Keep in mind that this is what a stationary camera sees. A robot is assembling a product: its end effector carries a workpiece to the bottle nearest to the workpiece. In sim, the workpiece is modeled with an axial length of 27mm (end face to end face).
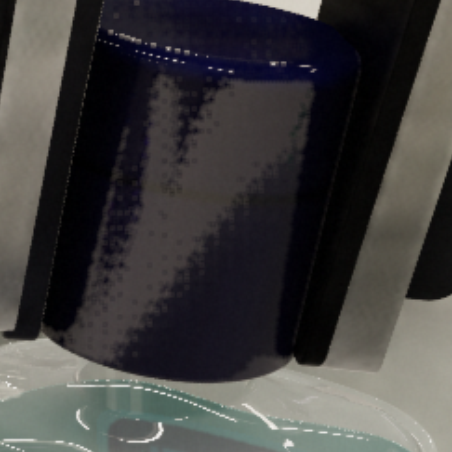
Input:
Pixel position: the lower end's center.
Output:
(160, 325)
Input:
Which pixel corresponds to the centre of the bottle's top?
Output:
(160, 377)
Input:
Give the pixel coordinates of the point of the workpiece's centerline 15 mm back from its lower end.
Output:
(191, 162)
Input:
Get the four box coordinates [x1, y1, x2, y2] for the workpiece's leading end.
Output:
[25, 273, 295, 385]
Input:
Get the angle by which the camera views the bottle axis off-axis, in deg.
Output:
64.6
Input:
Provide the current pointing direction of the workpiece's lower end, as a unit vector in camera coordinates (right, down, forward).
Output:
[-0.10, 0.88, 0.46]
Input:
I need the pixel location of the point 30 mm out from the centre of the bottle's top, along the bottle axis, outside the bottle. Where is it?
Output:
(153, 42)
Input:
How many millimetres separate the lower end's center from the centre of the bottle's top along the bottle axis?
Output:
4.9 mm
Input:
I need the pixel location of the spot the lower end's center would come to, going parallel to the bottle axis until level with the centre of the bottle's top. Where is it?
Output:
(161, 375)
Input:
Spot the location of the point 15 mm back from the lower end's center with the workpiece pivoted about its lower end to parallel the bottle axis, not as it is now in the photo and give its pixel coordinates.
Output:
(157, 161)
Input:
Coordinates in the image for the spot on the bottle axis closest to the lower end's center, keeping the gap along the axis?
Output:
(159, 327)
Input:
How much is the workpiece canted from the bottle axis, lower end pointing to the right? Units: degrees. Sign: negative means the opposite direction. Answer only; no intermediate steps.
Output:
-10.8
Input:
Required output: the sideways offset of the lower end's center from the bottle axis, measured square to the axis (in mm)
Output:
0.5
